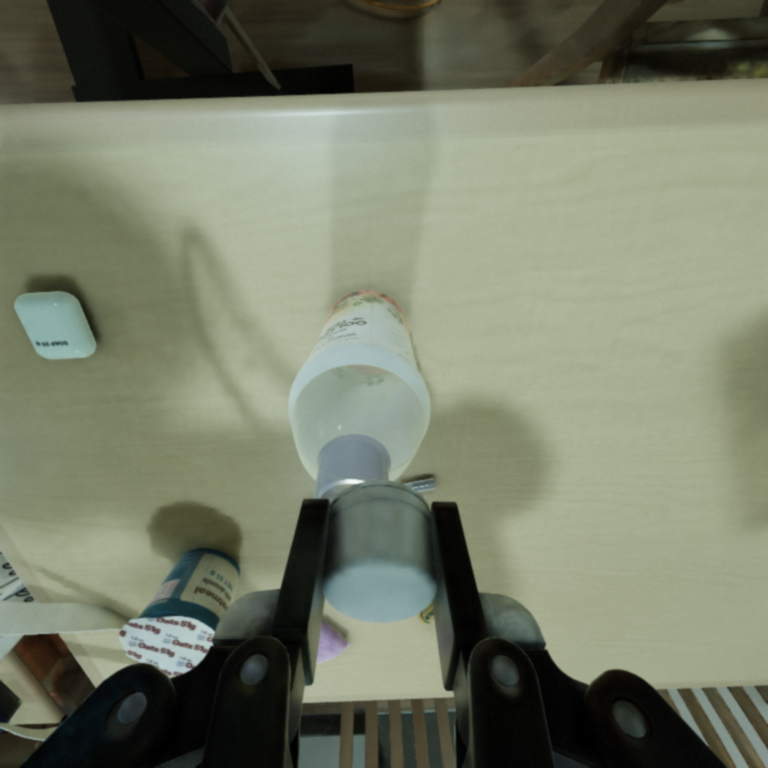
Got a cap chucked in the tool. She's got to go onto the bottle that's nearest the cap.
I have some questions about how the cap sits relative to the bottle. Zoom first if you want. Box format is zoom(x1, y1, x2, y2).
zoom(220, 400, 460, 640)
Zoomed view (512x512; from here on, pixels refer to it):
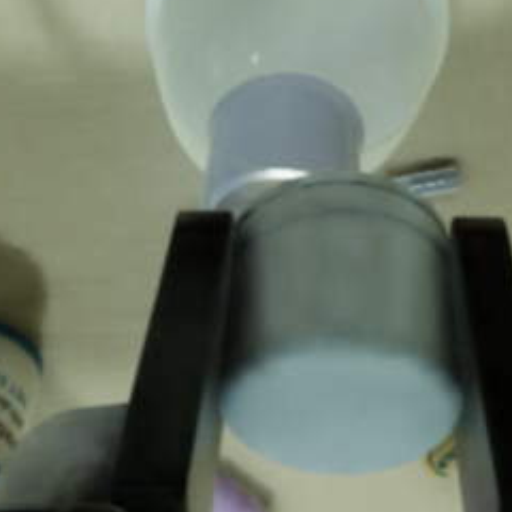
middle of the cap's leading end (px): [338, 245]
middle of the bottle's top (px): [280, 235]
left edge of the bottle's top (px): [196, 233]
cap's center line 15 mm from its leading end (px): [337, 343]
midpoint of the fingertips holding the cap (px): [339, 261]
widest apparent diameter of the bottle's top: 167 px
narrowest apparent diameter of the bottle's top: 125 px
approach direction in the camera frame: [-0.02, -0.43, 0.90]
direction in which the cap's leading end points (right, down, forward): [0.00, -0.52, 0.85]
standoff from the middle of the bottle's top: 3.6 mm
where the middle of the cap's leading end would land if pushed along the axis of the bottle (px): [338, 227]
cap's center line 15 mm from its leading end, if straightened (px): [339, 335]

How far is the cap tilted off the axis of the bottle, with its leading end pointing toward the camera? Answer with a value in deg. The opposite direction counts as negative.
6

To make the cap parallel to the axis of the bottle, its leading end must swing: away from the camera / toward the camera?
away

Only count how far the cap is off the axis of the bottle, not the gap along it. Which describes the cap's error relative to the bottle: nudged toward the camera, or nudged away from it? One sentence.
It's nudged toward the camera.

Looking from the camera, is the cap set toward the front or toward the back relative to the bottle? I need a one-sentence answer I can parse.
It is set toward the front.
